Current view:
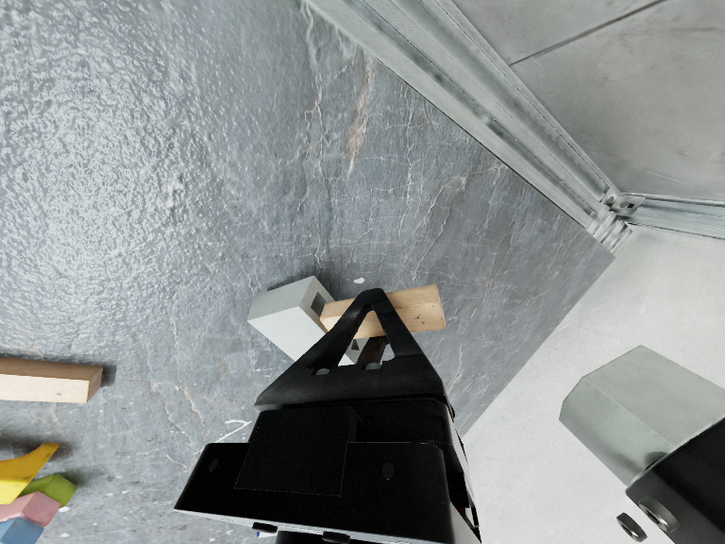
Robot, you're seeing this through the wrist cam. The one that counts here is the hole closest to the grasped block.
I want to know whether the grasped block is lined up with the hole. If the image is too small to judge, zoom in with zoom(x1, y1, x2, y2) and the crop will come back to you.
zoom(300, 260, 470, 430)
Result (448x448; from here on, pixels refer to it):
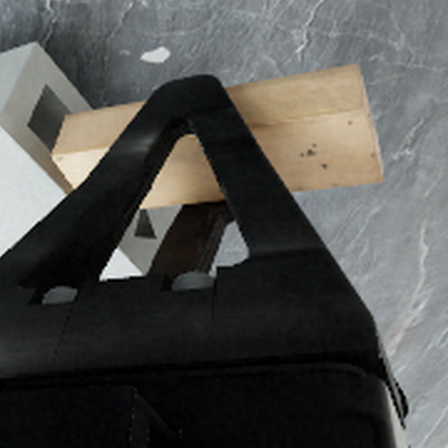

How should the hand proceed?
Tilt the grasped block's back end 4.3 degrees up in the image and 6.2 degrees closer to the camera, pivoting on its leading end. Shift the grasped block 8.8 mm up in the image. Then slide it straight in.

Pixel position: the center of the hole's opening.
(63, 134)

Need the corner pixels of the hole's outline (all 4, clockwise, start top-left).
(45, 83), (95, 141), (81, 184), (26, 125)

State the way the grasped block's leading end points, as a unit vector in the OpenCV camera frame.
[-0.92, 0.20, 0.34]

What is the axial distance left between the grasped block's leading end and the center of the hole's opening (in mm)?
3.0

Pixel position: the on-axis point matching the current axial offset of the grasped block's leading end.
(72, 131)

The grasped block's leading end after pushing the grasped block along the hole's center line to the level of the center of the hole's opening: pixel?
(69, 166)
